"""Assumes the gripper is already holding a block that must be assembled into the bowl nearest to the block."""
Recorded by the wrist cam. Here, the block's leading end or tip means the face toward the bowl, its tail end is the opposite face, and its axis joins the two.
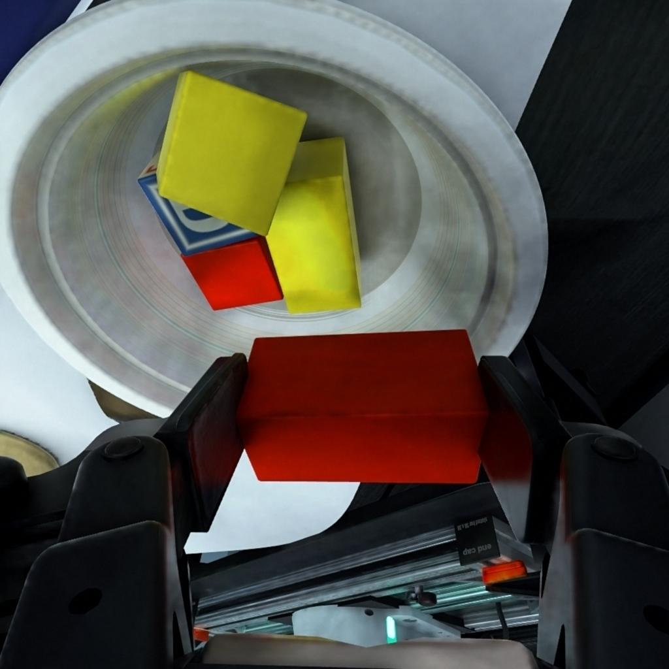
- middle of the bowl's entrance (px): (270, 315)
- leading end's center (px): (360, 369)
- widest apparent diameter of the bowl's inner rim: 505 px
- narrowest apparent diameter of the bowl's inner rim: 376 px
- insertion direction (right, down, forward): [0.03, -0.73, 0.68]
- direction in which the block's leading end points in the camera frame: [0.05, -0.64, 0.76]
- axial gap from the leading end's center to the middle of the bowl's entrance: 13.9 mm
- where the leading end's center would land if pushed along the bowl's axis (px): (360, 334)
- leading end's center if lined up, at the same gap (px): (264, 349)
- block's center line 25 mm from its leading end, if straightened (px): (362, 446)
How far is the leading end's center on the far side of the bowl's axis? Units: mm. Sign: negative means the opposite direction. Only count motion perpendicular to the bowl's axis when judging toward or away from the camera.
5.3
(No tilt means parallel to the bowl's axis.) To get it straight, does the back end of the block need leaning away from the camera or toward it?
Away from the camera
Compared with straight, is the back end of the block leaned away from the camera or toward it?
Toward the camera
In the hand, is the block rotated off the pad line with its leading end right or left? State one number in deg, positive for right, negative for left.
1
